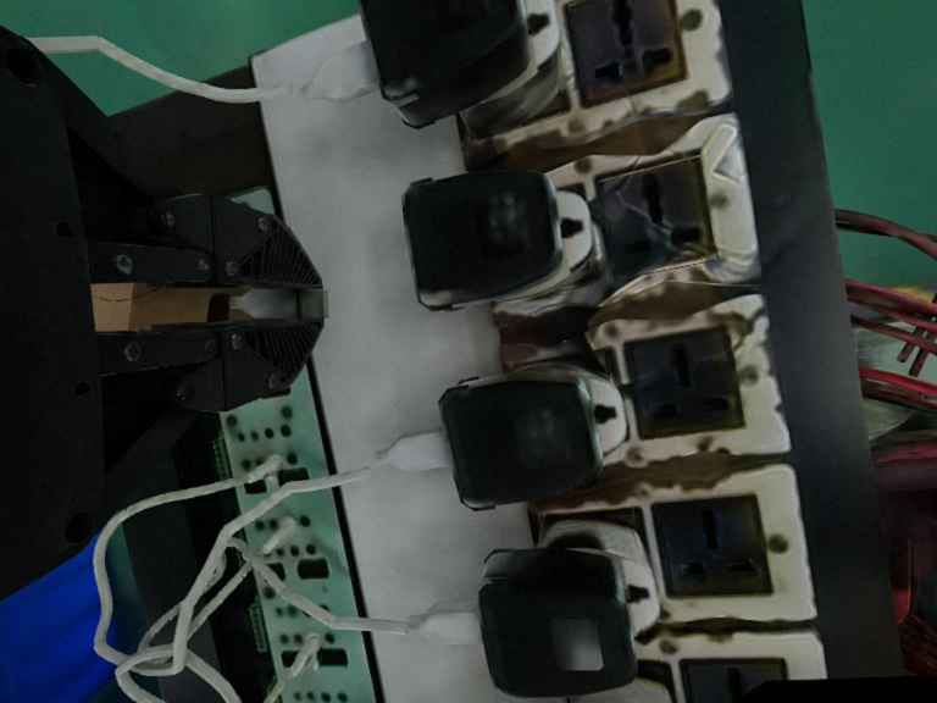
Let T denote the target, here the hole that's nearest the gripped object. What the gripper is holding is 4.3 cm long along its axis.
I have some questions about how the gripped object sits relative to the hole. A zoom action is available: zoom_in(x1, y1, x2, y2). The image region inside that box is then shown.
zoom_in(150, 210, 360, 420)
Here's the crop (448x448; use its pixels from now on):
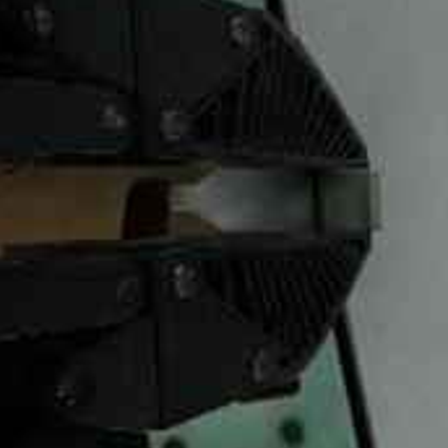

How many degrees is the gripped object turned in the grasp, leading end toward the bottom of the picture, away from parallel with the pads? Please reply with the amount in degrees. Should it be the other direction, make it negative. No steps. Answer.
-1

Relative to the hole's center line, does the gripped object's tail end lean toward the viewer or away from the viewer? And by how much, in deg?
0°

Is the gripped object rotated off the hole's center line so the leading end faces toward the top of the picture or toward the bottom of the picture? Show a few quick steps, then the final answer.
Leading end at [175, 198]
30 mm back along its center line: [313, 200]
If it were straight, that would be at [307, 234]
The difference has a component of 34.2 px toward the top of the picture
At about 4.98 px/mm, that's 34.2 / 4.98 = 6.9 mm
Its tail end leans asin(6.9 / 30) = 13° that way, so its leading end points toward the bottom of the picture
Answer: Down

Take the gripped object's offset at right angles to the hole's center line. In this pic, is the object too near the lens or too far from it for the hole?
Too far

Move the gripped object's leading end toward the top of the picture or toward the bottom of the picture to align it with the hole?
Down

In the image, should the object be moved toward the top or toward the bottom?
Bottom
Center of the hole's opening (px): [145, 227]
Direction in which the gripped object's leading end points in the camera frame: [-0.99, -0.03, 0.12]
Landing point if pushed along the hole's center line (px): [165, 195]
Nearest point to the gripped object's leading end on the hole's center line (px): [155, 230]
